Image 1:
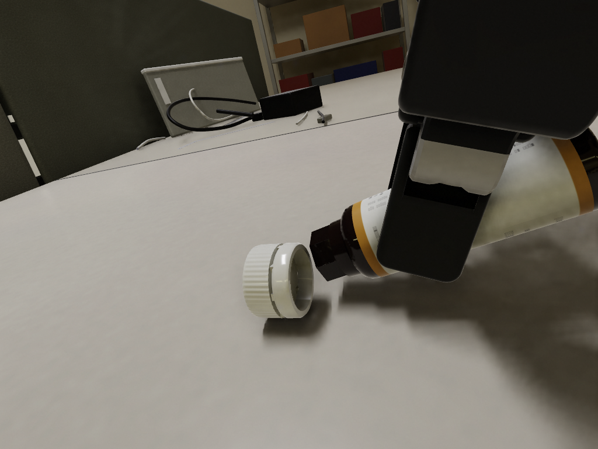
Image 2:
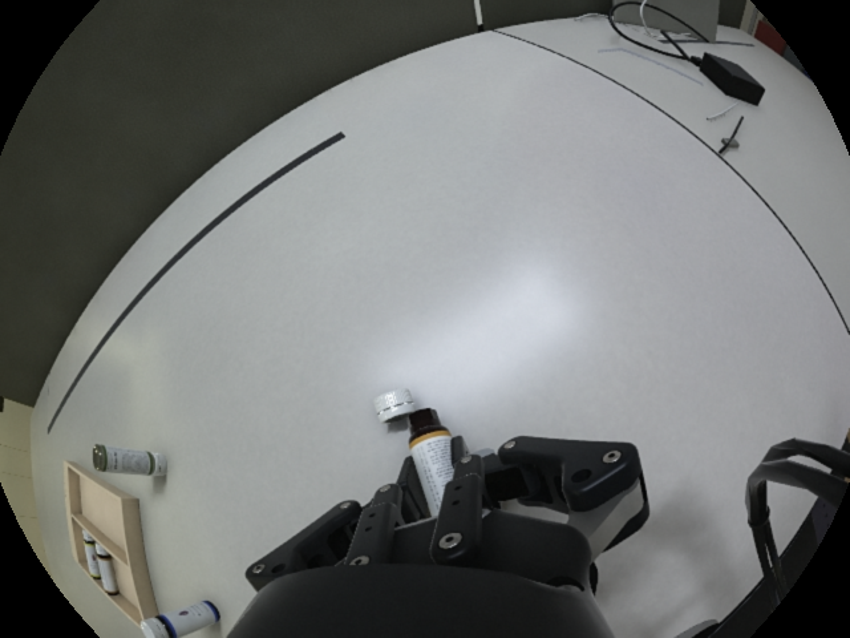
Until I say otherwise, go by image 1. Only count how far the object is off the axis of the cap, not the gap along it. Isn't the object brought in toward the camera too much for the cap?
No
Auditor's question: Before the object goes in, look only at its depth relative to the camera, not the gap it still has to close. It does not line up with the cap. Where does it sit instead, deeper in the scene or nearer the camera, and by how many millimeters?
Deeper in the scene, 11.0 mm
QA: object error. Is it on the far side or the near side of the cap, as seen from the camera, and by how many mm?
Far side, 11.0 mm
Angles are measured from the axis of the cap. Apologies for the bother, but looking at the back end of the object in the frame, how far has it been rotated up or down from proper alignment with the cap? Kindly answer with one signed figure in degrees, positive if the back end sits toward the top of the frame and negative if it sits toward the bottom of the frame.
+15°
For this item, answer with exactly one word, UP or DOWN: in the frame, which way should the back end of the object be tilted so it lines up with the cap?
DOWN
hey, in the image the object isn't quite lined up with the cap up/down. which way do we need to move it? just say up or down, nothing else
down
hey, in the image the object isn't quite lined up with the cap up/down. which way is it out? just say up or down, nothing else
up
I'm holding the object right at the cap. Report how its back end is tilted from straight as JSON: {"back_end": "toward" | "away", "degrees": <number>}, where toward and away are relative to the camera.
{"back_end": "toward", "degrees": 7}
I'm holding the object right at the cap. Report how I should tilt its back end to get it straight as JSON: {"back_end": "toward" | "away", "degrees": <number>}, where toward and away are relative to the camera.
{"back_end": "away", "degrees": 7}
